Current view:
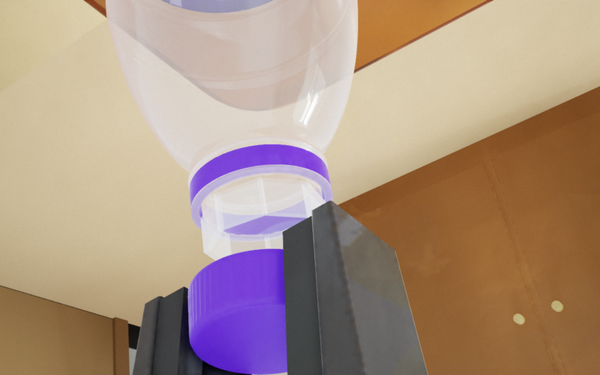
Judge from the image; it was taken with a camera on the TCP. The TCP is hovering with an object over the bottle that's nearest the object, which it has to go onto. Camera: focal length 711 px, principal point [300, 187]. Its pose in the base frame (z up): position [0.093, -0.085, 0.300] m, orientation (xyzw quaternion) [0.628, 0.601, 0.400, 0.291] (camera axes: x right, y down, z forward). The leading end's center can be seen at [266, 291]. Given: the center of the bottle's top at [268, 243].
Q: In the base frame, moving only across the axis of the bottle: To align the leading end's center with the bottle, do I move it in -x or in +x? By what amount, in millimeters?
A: 5.1 mm -x
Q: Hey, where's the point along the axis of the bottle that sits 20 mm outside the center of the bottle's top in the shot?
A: [281, 332]
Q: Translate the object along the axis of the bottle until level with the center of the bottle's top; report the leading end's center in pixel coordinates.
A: [260, 254]
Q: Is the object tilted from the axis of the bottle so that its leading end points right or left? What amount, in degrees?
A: 4° right
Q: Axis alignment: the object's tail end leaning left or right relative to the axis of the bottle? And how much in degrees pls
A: 4° left
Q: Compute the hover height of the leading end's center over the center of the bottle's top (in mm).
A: 8.8
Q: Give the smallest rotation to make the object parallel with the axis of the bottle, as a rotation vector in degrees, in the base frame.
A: [-5, 8, 0]
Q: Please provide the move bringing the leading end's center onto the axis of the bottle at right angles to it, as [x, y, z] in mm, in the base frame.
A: [-5.1, 1.6, 0.0]
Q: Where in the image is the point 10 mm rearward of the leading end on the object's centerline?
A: [268, 334]
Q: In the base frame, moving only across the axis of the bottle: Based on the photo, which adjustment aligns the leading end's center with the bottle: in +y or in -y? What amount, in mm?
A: 1.6 mm +y
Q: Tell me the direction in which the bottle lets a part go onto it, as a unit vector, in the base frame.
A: [0.00, 0.00, -1.00]
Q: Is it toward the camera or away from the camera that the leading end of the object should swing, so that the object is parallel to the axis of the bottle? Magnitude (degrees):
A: 8° toward
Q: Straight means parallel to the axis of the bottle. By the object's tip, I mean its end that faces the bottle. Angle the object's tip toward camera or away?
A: toward
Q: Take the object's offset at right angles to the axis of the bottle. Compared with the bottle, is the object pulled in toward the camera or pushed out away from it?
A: Pushed out
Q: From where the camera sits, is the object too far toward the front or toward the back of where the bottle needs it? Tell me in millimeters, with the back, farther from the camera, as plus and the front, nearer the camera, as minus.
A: +4.9 mm
